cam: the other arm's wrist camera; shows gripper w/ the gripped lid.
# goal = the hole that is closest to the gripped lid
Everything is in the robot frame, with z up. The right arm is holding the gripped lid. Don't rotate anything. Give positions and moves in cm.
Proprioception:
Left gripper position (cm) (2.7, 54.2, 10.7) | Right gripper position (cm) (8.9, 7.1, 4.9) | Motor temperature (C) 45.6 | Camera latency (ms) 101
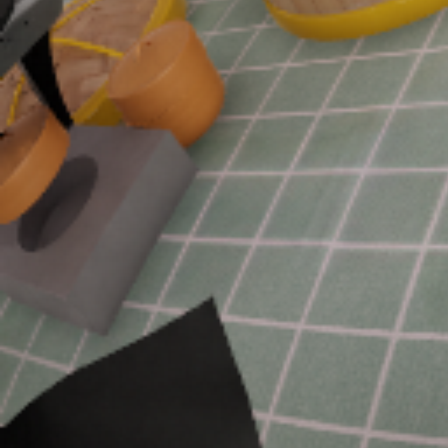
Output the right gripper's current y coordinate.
7.1 cm
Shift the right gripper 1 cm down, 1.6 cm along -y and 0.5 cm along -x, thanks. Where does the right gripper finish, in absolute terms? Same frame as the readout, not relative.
(8.4, 5.5, 3.9)
